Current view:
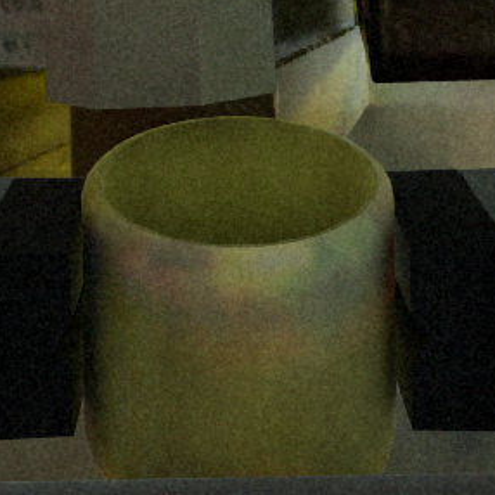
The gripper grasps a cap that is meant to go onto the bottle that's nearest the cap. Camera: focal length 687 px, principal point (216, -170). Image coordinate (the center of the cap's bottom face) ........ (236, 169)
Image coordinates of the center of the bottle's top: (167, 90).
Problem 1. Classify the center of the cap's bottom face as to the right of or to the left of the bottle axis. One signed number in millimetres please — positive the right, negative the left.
7.6
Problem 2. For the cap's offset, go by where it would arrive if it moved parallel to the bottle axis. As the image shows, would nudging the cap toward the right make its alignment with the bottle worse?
Yes
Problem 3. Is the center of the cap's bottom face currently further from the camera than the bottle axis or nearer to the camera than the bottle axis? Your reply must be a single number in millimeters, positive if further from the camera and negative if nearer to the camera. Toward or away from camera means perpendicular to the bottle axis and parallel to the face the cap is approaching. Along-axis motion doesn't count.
-4.9
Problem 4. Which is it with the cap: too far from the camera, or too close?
Too close to the camera, 4.9 mm.
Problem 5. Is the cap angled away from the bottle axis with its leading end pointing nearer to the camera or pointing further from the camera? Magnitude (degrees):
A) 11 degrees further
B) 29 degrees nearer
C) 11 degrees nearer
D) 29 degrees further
C
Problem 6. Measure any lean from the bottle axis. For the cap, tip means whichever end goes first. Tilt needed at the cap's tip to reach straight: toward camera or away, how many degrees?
Away, 11°
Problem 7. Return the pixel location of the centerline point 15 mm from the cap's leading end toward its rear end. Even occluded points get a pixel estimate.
(238, 308)
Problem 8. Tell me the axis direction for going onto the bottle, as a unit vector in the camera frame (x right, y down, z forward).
[-0.05, -0.97, 0.23]
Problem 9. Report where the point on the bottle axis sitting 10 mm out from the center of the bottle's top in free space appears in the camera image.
(169, 180)
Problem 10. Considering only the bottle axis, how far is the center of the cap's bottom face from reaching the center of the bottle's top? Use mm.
8.1 mm
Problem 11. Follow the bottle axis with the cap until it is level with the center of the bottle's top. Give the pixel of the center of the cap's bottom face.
(232, 92)
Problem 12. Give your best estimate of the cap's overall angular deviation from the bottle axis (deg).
11 degrees
